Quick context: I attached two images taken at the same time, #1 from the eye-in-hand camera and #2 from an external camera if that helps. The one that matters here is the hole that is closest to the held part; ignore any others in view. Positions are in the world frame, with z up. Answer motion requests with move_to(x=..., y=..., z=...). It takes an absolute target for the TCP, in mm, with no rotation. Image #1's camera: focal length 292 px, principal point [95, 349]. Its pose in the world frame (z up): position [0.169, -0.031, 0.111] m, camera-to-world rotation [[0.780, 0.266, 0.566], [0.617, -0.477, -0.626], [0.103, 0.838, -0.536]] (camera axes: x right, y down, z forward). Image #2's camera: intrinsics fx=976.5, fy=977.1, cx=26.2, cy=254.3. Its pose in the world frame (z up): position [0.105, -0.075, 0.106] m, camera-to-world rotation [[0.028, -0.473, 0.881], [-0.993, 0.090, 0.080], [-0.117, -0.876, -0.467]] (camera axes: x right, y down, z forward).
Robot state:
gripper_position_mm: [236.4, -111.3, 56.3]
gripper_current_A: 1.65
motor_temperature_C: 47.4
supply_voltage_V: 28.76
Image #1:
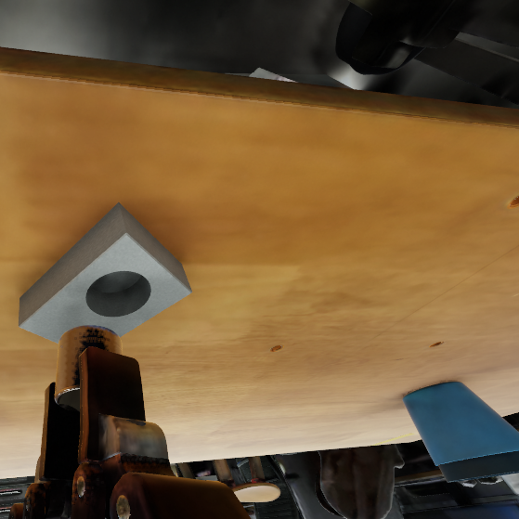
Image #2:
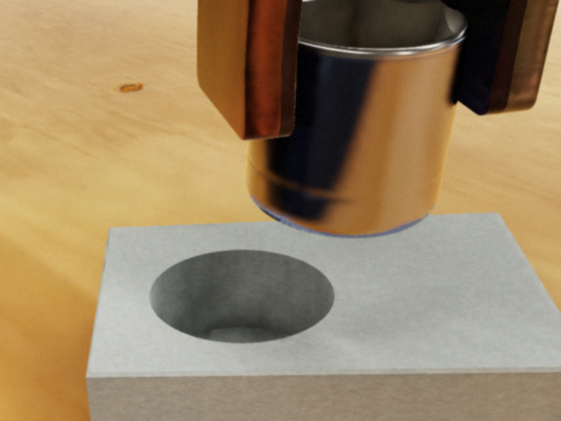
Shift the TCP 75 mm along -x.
move_to(x=161.4, y=-111.3, z=56.3)
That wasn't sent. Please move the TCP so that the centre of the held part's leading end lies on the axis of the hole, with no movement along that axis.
move_to(x=245.0, y=-98.1, z=56.3)
